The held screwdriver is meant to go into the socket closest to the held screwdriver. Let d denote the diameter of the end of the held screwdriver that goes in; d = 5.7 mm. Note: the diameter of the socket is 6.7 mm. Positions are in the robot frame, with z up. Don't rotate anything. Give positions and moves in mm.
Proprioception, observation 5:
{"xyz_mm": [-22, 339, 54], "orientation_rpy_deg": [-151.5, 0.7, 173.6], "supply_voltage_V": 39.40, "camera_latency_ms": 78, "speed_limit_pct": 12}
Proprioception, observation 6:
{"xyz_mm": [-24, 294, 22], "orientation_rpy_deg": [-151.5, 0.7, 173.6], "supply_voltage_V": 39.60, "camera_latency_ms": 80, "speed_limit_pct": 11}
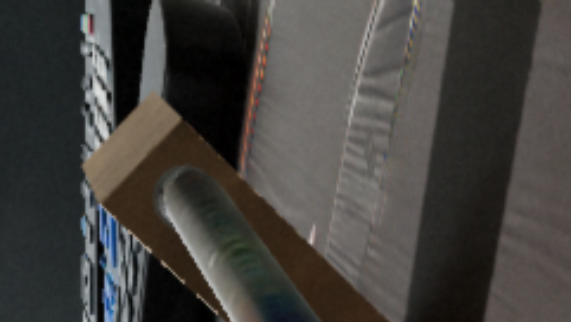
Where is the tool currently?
[-24, 294, 22]
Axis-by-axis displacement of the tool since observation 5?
[-2, -45, -32]
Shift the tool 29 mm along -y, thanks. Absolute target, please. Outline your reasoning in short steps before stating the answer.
Now at [-24, 294, 22]
Move by [0, -29, 0]
x: -24 + 0 = -24
y: 294 - 29 = 265
z: 22 + 0 = 22
So: [-24, 265, 22]
